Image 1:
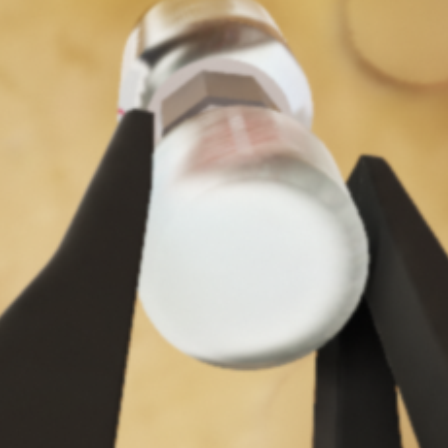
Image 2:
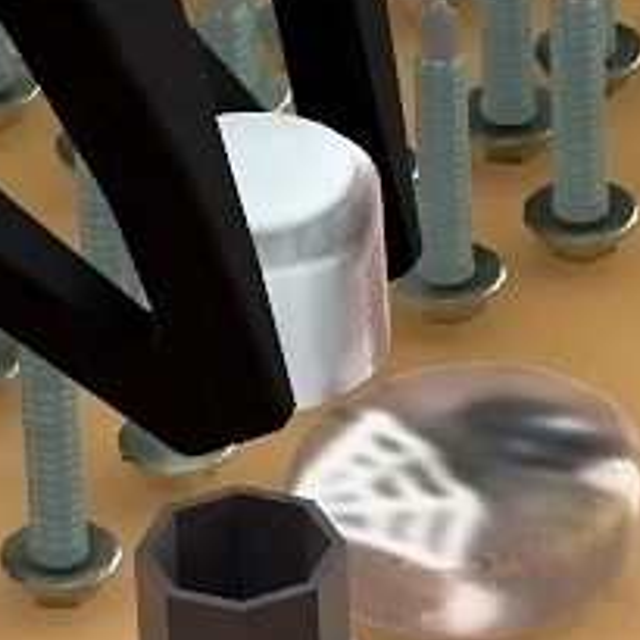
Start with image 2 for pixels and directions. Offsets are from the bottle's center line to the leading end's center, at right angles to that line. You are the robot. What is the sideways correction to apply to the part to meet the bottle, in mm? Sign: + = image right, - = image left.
-3 mm
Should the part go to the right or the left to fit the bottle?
It should go to the left.
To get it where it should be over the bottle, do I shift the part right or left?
left
